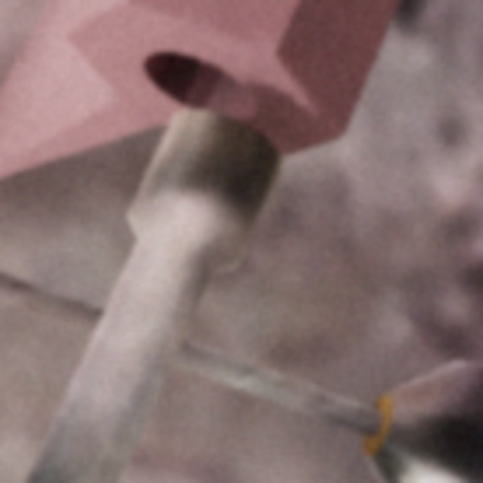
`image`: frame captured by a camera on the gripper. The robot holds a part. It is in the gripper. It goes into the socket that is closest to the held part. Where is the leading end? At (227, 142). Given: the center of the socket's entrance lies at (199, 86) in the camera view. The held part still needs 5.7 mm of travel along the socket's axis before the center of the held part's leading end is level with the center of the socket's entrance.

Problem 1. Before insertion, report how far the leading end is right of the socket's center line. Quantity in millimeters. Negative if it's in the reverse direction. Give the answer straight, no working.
+4.8

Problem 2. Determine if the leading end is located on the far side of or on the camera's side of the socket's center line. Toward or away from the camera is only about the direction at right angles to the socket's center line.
camera's side

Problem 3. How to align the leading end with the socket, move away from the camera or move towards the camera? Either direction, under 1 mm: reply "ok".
away

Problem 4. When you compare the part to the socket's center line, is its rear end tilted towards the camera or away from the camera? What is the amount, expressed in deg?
towards, 0.7 degrees

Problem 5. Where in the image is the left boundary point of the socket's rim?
(143, 61)

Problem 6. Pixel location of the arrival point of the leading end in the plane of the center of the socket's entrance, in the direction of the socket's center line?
(248, 94)

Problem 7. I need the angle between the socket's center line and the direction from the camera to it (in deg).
66.5 degrees

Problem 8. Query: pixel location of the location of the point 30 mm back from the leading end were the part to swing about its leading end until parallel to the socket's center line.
(106, 412)

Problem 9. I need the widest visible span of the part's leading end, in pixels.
119 px

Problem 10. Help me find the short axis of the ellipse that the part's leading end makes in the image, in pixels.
46 px

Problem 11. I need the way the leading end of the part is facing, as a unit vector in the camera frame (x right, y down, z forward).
[0.42, -0.81, 0.41]
